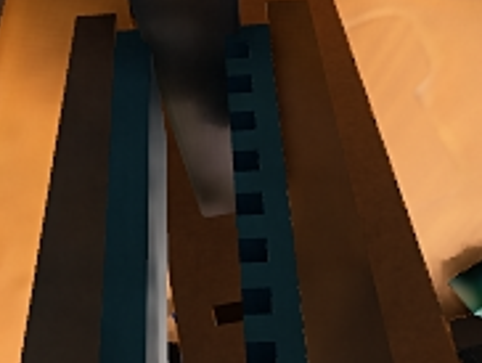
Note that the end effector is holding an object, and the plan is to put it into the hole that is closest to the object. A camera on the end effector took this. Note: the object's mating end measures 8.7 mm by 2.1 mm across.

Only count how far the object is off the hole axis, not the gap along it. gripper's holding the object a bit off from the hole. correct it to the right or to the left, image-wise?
to the right
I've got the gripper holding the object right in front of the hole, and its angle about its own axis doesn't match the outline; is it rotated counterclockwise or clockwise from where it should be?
It's rotated 7° clockwise from where it should be.
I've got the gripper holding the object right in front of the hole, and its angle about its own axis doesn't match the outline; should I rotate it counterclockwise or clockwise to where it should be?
Rotate it 7° counterclockwise.
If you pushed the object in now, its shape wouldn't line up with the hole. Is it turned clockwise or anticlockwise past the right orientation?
It's turned clockwise past it.
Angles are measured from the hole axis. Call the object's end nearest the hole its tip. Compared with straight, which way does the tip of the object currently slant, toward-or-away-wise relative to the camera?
Away from the camera
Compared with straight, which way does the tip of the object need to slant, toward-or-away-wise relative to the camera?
Toward the camera
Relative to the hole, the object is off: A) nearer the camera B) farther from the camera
B
